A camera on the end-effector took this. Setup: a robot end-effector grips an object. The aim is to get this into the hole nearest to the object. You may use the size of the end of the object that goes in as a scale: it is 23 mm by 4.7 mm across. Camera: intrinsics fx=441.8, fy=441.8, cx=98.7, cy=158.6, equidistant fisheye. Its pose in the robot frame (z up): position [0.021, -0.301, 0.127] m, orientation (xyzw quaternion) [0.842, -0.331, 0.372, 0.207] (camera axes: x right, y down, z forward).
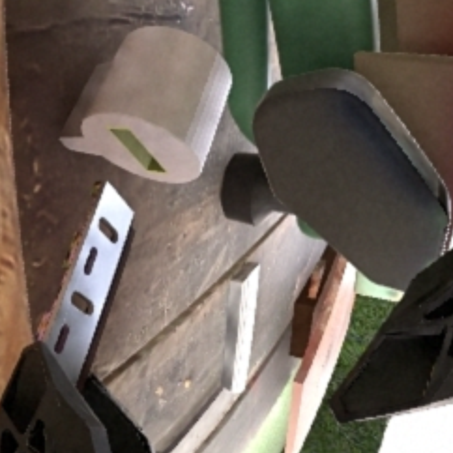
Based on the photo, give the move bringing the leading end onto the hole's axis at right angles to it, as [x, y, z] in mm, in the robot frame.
[0.0, -0.2, -0.5]
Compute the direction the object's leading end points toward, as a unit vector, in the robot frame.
[0.98, 0.10, -0.19]
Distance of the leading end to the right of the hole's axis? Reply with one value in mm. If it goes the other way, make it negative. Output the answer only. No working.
0.3
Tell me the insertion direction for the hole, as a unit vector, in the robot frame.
[0.97, 0.22, 0.00]
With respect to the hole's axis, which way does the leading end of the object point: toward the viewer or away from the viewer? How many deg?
away, 12.2°
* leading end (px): [118, 200]
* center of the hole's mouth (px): [139, 151]
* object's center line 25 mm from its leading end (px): [95, 267]
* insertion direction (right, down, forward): [0.40, -0.85, 0.35]
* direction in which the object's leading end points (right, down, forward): [0.31, -0.78, 0.54]
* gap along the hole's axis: 19.6 mm
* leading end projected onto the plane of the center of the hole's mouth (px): [140, 151]
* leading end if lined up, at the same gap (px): [117, 200]
